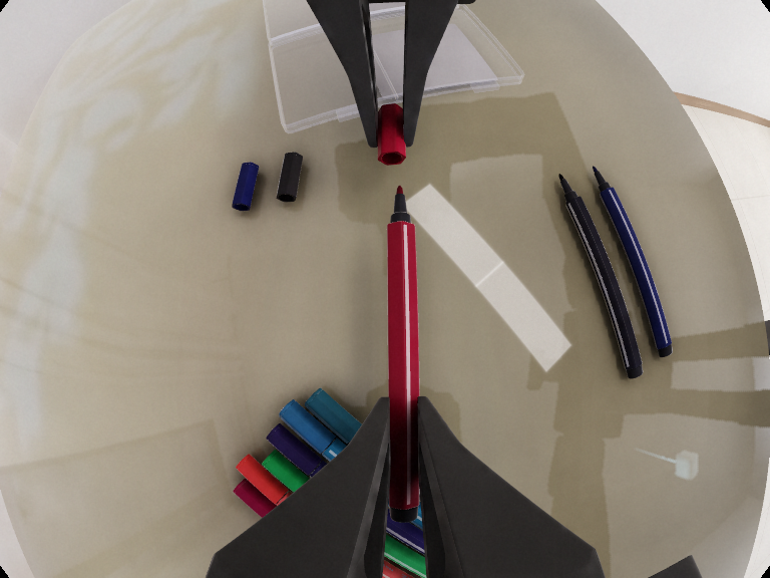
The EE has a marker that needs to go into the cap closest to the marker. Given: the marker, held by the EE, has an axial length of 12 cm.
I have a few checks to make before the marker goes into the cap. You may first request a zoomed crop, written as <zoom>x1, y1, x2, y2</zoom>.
<zoom>330, 120, 480, 270</zoom>
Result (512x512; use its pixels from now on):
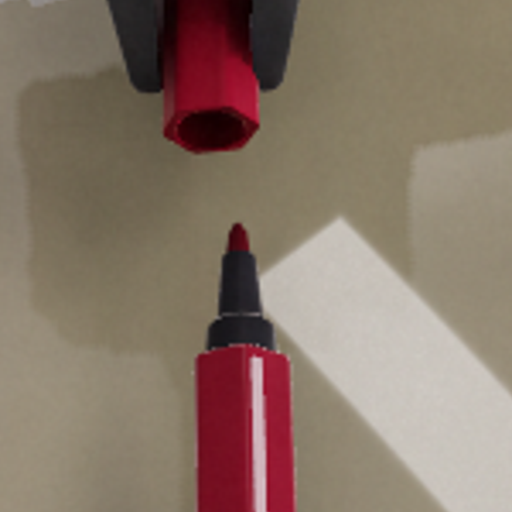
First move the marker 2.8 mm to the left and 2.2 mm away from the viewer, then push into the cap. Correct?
No. Tilt the marker's rear end 3.4° away from the viewer, pivoting on its leading end. Then make that move, and guide it straight in.
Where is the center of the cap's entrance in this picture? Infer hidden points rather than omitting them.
(210, 130)
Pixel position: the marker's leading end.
(237, 222)
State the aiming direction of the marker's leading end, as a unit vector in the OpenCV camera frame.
[-0.01, -0.97, 0.23]
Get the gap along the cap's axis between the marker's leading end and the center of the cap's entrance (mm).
13.7
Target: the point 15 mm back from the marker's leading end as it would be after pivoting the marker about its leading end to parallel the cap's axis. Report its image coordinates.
(240, 346)
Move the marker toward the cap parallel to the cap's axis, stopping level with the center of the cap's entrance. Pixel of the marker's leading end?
(234, 120)
